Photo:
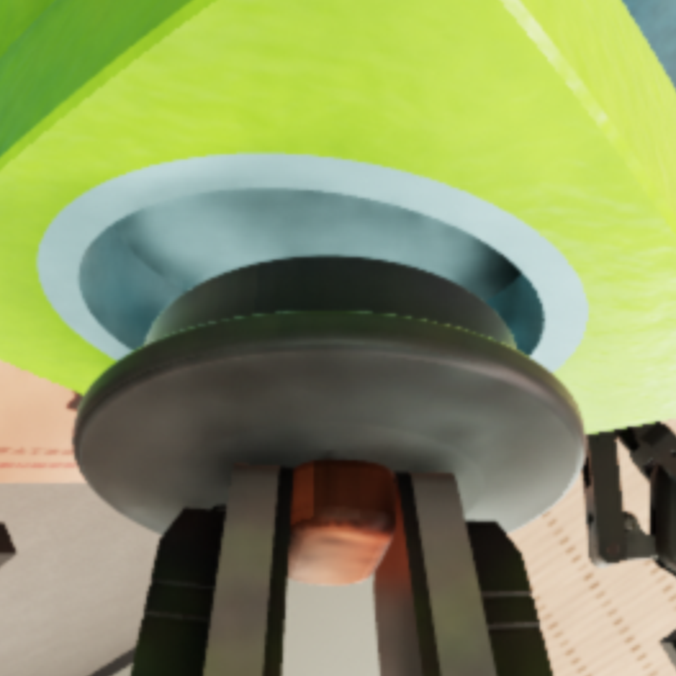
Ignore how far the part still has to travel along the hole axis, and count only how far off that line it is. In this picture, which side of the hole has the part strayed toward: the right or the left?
It has strayed toward the right.

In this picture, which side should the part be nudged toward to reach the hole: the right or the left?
It should be nudged toward the left.

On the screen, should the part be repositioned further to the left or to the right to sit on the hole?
It should be repositioned further to the left.

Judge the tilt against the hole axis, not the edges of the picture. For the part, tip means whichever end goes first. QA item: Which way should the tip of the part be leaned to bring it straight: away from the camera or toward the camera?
The tip should be leaned 10° toward the camera.

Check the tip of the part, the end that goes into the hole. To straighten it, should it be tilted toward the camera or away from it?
Toward the camera

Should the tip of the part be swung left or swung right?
It should be swung right.

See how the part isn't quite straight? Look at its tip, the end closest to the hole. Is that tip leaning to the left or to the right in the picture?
Left
